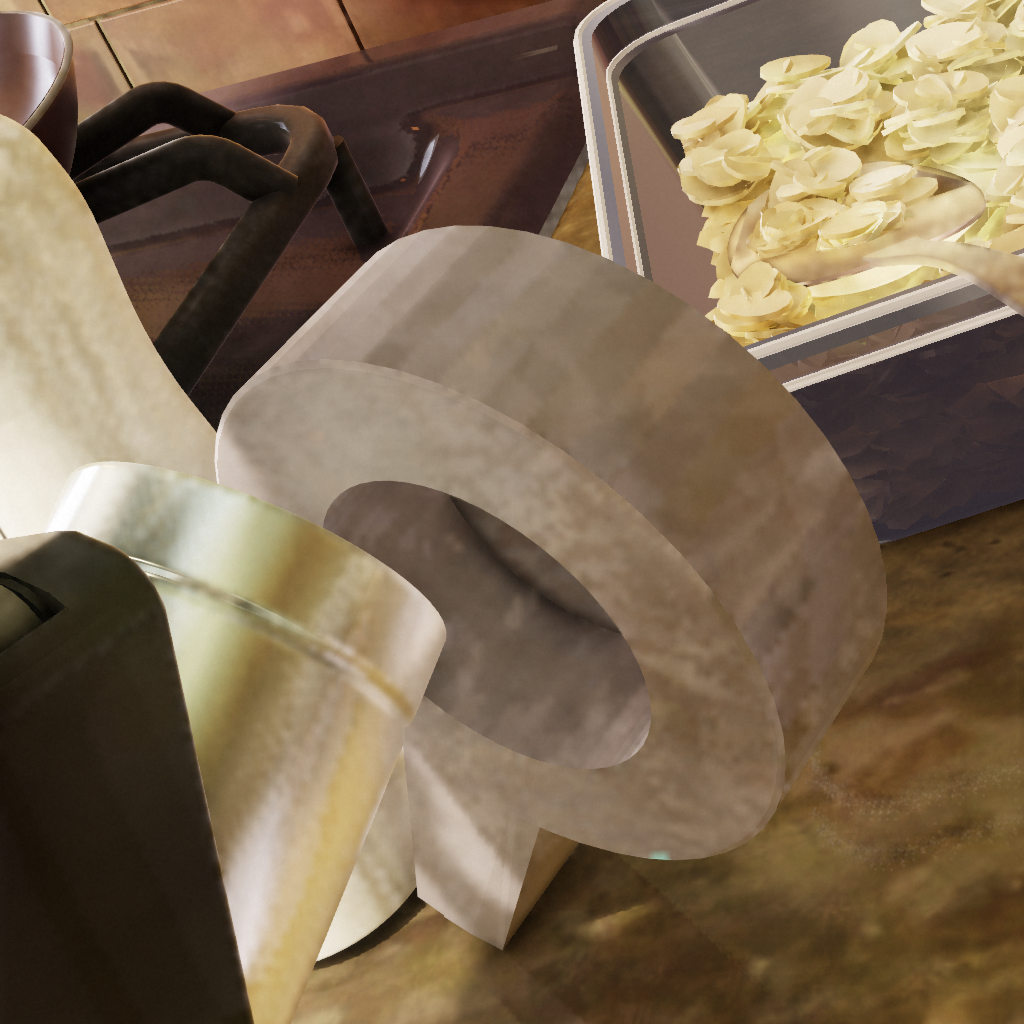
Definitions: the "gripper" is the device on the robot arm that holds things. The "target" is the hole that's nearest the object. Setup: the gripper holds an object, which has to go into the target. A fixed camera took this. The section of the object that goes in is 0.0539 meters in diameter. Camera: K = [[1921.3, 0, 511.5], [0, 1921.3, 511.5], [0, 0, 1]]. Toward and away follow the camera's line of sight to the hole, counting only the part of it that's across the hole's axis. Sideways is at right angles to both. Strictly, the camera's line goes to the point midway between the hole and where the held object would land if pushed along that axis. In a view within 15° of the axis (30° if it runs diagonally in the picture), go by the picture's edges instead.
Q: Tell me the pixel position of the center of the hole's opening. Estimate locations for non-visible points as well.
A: [481, 630]
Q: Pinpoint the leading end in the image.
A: [259, 559]
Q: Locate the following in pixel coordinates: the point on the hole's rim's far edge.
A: [418, 690]
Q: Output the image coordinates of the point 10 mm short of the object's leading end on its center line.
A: [229, 627]
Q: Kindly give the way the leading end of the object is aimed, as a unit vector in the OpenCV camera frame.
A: [0.35, -0.88, 0.33]
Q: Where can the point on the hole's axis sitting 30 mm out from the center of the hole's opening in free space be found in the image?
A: [354, 788]
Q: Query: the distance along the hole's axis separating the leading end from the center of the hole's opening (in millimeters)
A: 15.6
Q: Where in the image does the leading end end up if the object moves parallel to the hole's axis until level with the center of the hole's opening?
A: [329, 483]
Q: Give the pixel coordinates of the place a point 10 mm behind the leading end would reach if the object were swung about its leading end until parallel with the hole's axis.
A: [212, 611]
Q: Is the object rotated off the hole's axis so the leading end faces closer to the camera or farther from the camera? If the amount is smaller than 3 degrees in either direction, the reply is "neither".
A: Closer
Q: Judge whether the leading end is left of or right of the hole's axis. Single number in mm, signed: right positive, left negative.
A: -29.1
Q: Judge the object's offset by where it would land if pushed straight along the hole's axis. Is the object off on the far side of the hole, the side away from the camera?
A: No
